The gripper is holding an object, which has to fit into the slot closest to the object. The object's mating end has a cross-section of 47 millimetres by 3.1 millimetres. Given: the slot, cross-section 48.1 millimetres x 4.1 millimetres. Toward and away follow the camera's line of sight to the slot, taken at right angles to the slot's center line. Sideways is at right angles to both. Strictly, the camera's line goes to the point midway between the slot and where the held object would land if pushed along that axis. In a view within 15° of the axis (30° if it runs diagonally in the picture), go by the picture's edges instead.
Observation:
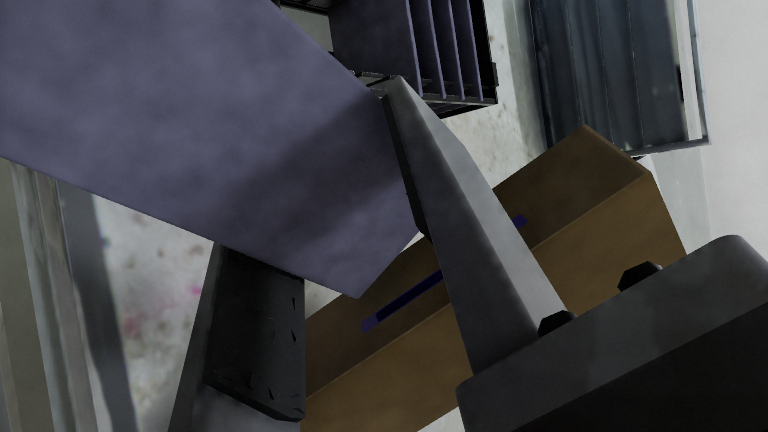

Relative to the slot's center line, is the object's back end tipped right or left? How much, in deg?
10.6 degrees left
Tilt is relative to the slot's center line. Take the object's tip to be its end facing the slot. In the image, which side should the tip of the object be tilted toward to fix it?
Left
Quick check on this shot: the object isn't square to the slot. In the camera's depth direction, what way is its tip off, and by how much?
Away from the camera, 13.9°
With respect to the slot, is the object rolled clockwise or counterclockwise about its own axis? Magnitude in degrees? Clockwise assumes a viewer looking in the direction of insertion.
9.3 degrees counterclockwise
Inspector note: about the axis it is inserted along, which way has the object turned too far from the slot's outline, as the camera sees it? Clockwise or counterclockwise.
counterclockwise
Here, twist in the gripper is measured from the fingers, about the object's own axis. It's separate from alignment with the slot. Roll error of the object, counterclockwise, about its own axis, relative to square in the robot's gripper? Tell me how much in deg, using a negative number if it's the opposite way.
15.4
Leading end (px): [409, 238]
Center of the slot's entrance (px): [440, 274]
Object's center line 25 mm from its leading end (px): [353, 203]
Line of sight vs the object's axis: 41.0 degrees
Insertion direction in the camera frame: [0.57, 0.62, 0.54]
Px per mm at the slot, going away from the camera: 2.2
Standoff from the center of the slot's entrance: 17.0 mm
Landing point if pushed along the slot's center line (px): [440, 272]
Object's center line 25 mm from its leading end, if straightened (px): [356, 180]
